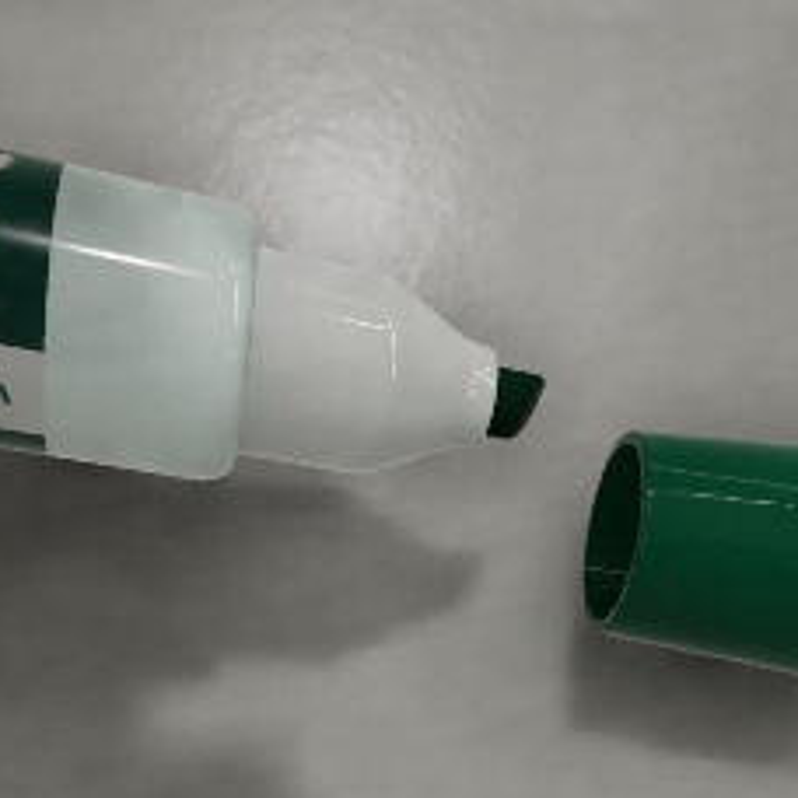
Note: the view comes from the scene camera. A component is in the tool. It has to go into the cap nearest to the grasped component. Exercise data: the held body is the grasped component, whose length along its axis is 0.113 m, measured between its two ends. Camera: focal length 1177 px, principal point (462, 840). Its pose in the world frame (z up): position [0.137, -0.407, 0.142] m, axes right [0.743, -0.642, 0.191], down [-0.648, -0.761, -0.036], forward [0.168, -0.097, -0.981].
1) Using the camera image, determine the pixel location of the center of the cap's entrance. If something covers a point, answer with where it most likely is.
(611, 533)
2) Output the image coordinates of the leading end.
(544, 403)
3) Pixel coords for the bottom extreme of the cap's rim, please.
(596, 619)
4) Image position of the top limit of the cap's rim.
(628, 443)
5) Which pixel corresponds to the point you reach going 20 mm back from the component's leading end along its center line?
(267, 348)
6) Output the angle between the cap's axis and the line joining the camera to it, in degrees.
73.9
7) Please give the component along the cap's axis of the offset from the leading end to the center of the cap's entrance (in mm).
8
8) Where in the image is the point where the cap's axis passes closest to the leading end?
(518, 519)
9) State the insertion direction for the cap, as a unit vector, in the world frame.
[0.70, -0.72, 0.00]
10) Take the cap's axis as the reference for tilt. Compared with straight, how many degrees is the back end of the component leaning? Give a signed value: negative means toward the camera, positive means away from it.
-5.0°
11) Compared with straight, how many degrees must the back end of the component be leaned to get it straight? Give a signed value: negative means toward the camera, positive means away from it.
+5.0°
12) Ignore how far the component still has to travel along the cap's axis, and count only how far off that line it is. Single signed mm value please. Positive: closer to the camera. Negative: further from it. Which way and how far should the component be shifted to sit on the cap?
-3
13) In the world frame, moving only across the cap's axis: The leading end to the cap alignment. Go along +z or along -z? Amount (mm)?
6 mm -z
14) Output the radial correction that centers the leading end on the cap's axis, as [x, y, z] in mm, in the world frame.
[-4.9, -4.8, -5.6]
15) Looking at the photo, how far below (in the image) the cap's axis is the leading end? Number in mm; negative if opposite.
-8
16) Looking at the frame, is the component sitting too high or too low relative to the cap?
Too high
